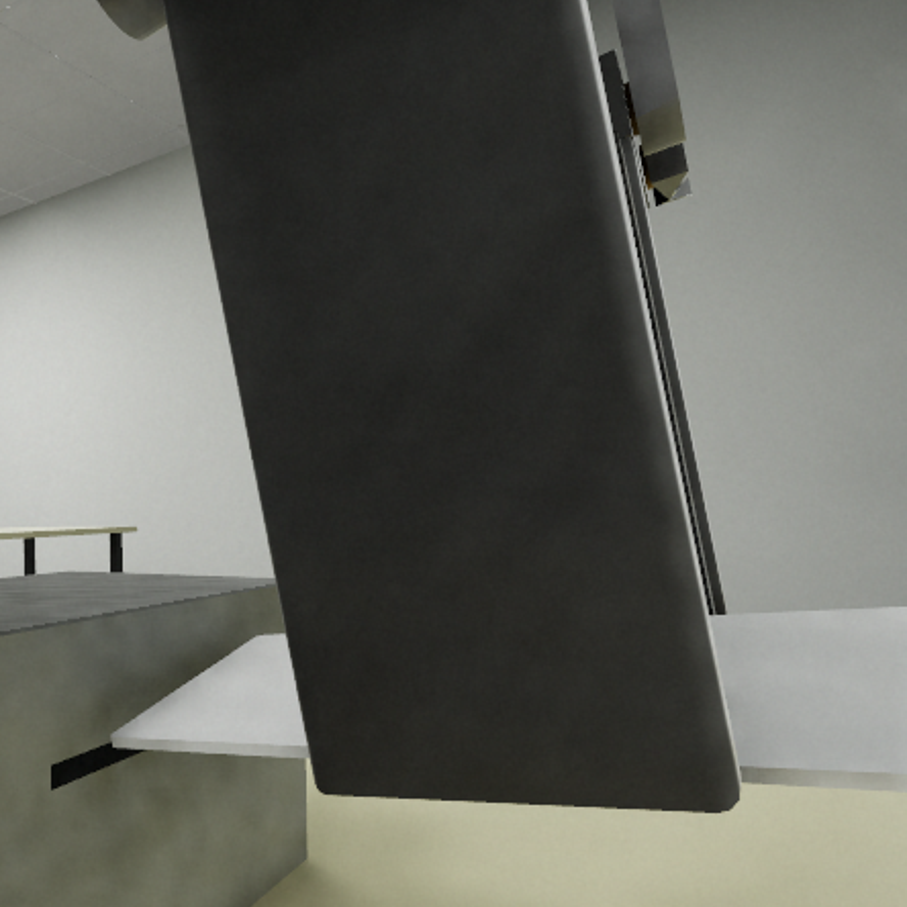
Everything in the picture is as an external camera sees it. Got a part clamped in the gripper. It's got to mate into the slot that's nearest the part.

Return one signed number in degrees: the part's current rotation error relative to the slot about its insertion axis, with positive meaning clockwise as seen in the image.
-10
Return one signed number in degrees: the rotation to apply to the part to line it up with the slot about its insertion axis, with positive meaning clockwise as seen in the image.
10
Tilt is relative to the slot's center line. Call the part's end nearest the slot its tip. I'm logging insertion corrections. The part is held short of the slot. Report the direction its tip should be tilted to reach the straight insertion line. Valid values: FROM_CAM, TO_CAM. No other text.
TO_CAM
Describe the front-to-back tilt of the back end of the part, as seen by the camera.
Leaning toward the camera
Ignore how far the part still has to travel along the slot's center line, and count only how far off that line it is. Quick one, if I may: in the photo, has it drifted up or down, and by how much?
Up, 6.5 mm
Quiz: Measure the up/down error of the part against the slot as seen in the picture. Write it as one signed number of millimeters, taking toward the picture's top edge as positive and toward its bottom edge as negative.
+6.5 mm
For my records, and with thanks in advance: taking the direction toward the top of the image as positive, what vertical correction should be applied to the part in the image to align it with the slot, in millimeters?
-6.5 mm
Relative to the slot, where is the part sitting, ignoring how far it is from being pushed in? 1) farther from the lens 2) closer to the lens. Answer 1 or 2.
1
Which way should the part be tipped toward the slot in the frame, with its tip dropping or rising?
rising
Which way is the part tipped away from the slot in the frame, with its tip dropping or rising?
dropping
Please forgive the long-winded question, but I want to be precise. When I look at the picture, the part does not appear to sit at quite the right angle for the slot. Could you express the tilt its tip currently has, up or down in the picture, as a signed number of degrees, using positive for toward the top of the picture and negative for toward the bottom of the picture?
-6°
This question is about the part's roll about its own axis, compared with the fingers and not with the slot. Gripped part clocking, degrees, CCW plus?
+10°
